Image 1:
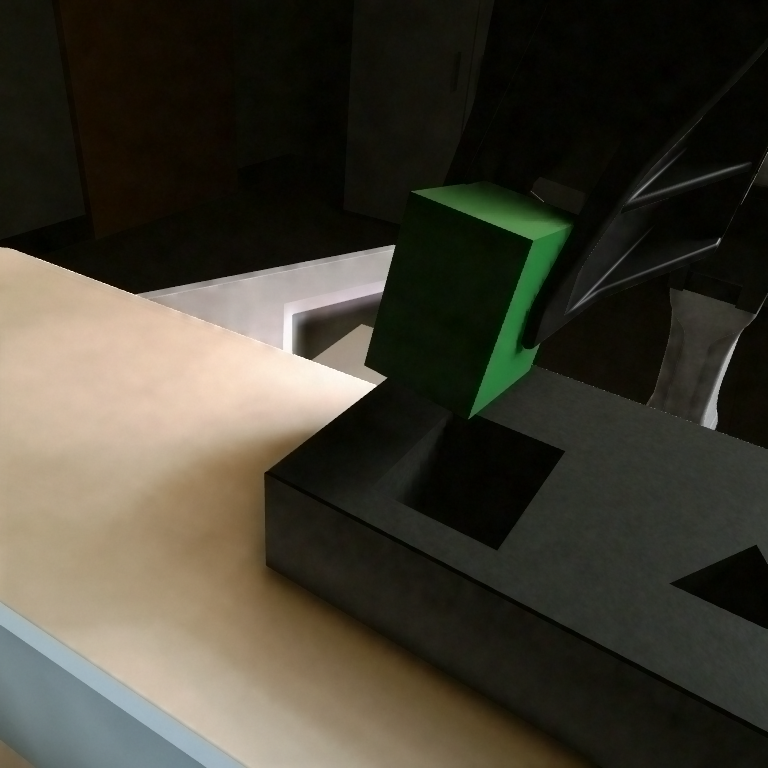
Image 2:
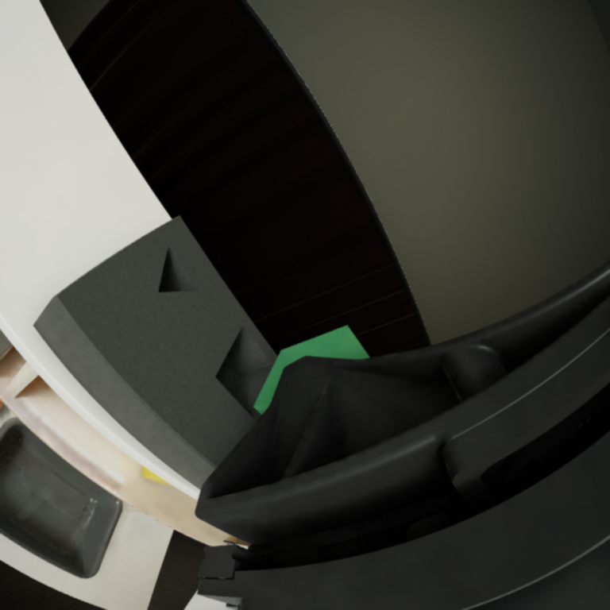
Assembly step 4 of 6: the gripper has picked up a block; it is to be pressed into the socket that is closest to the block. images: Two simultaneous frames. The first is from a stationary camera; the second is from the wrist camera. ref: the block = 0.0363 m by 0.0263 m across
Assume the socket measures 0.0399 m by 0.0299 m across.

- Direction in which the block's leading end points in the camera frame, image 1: [-0.24, 0.85, 0.47]
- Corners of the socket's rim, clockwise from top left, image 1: (370, 487), (455, 406), (565, 451), (497, 550)
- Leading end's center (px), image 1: (451, 368)
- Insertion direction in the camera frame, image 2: [-0.86, 0.35, 0.37]
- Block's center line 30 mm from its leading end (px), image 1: (492, 246)
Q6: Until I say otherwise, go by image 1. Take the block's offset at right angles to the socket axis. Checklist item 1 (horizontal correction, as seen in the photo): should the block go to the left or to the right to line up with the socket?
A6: Right
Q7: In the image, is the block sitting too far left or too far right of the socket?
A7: Left
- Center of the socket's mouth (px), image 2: (247, 369)
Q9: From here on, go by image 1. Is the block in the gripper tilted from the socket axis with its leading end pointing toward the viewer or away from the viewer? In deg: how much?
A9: Toward, 5 degrees
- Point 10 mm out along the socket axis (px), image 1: (480, 433)
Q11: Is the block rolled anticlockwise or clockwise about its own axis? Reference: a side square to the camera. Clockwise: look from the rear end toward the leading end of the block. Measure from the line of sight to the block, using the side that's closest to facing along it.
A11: Clockwise
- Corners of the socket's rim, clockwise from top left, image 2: (243, 325), (272, 364), (253, 418), (215, 376)
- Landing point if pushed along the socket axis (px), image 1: (442, 426)
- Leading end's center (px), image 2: (285, 394)
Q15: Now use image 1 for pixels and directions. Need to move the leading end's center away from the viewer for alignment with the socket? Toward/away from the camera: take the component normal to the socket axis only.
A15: No
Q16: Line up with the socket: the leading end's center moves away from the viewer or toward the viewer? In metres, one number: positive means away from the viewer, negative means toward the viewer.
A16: -0.0140
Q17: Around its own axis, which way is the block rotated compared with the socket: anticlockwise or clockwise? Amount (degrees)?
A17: Clockwise, 1 degree
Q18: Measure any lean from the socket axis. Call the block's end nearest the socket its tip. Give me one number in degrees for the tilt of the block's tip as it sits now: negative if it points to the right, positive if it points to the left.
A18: +8°
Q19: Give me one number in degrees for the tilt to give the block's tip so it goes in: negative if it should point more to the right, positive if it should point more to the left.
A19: -8°
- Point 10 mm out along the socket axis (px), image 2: (263, 364)
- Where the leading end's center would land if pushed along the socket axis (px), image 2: (257, 401)
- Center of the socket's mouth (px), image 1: (473, 468)
